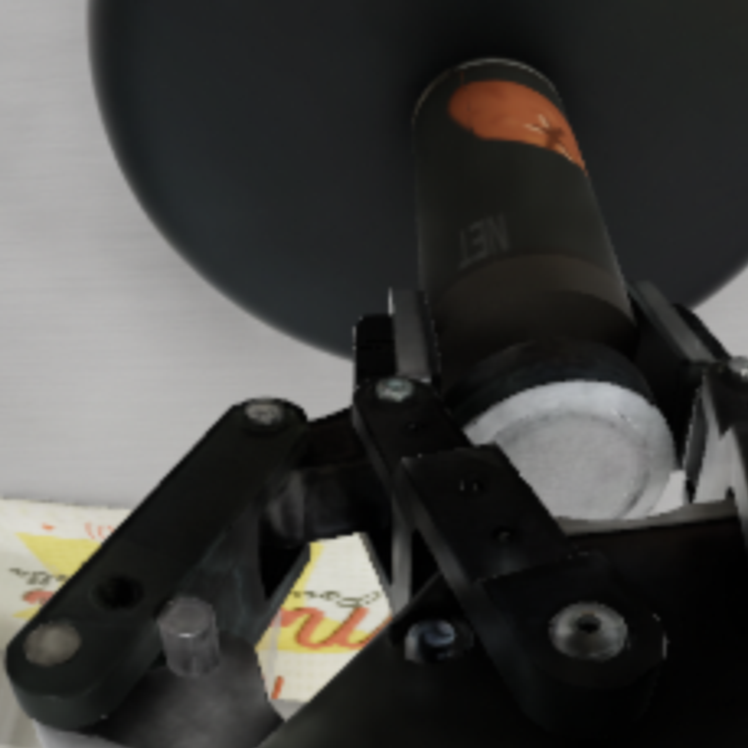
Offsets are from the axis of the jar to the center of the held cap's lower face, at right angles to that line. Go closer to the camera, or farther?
Closer.
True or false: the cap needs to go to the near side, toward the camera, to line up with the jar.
True
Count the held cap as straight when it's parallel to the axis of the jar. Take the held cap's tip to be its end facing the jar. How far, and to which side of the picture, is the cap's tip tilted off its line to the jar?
5° to the left
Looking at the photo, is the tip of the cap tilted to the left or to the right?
To the left.
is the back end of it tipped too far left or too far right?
right
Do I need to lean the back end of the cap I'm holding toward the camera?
No.
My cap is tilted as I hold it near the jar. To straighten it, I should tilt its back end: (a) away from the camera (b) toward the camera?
a
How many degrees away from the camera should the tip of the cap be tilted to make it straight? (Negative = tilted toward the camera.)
-10°
